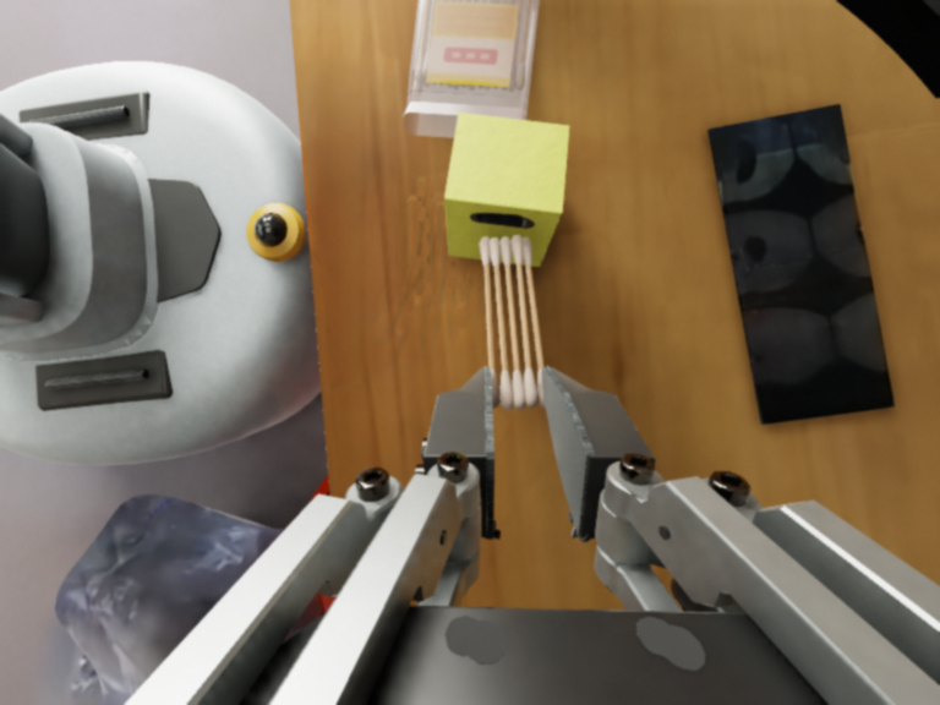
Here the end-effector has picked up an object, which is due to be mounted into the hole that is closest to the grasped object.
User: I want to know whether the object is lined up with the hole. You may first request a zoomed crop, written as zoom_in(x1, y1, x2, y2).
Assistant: zoom_in(380, 170, 650, 440)
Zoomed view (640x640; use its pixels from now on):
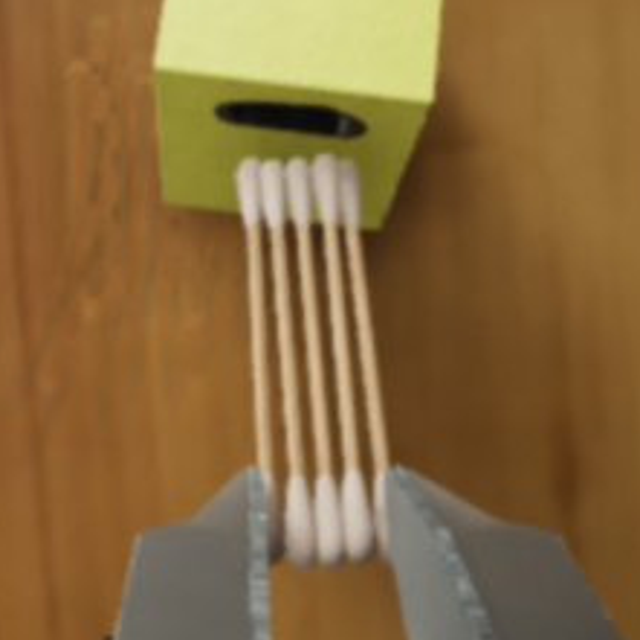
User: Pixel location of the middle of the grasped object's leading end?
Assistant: (296, 158)
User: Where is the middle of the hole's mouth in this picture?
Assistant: (290, 116)
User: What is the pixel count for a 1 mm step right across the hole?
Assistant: 6.0
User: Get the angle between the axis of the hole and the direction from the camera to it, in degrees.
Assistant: 56.5
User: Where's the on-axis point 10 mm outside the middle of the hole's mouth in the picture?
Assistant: (284, 170)
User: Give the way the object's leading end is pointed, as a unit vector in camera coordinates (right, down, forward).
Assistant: [-0.03, -0.92, 0.39]
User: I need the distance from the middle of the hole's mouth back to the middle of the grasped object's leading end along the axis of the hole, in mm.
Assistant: 6.6
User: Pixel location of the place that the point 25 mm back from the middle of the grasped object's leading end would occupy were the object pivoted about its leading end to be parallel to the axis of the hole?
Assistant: (280, 297)
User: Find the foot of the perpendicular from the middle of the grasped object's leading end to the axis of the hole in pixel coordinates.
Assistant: (286, 152)
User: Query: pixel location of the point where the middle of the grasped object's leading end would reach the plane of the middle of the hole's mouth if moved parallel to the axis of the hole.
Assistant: (300, 122)
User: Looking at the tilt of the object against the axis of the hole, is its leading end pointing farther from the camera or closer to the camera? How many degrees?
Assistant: 8.5° farther
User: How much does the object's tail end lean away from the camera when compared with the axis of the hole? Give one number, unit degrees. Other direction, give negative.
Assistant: -8.5
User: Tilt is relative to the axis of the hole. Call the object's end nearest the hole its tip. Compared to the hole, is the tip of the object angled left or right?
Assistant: Left.
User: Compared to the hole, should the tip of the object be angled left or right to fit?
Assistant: Right.
